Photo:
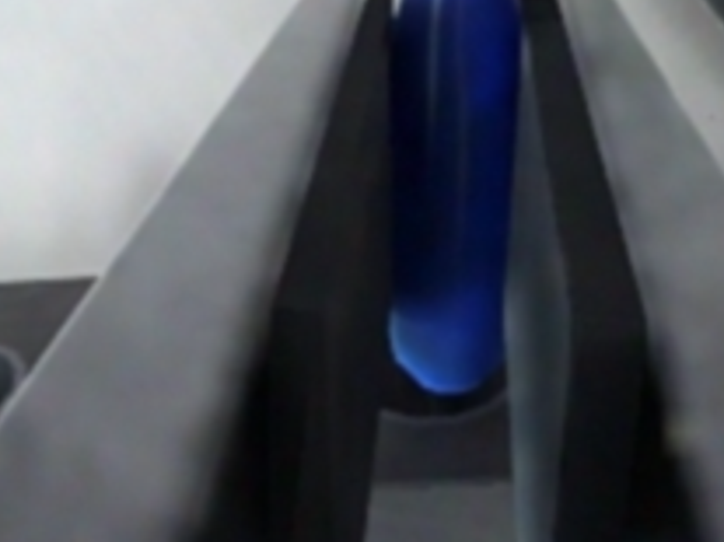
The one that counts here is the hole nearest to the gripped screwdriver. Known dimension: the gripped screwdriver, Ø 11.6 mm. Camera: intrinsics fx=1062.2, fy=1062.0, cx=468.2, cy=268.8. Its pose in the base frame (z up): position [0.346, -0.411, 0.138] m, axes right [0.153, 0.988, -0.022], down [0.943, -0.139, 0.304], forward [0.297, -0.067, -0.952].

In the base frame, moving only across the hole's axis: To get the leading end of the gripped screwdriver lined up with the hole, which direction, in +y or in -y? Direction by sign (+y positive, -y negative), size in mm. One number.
-1.6
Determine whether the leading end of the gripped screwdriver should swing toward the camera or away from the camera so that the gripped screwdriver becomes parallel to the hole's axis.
toward
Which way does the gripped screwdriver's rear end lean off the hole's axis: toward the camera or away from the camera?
toward
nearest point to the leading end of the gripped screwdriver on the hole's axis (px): (433, 334)
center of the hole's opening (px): (436, 366)
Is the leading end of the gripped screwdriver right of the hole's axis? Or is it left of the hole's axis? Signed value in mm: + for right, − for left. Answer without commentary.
1.3
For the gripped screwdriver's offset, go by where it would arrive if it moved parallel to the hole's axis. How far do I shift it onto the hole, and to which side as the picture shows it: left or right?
1.3 mm to the left
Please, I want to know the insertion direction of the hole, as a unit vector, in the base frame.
[0.96, -0.09, -0.25]
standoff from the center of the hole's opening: 4.1 mm
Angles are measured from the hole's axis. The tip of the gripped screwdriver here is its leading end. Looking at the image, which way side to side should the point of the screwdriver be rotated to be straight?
Right
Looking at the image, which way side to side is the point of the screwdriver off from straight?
Left
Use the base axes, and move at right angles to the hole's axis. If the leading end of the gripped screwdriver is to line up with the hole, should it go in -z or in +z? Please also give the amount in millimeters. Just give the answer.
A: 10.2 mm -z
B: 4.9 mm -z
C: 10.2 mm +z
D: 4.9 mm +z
B
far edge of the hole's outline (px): (432, 320)
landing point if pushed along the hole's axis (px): (452, 395)
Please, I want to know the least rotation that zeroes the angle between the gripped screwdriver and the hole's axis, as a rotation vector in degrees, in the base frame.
[1, -9, 5]
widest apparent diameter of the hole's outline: 160 px
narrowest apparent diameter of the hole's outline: 95 px
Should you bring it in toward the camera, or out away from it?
Out away from it
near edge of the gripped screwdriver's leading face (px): (452, 400)
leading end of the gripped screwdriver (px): (449, 363)
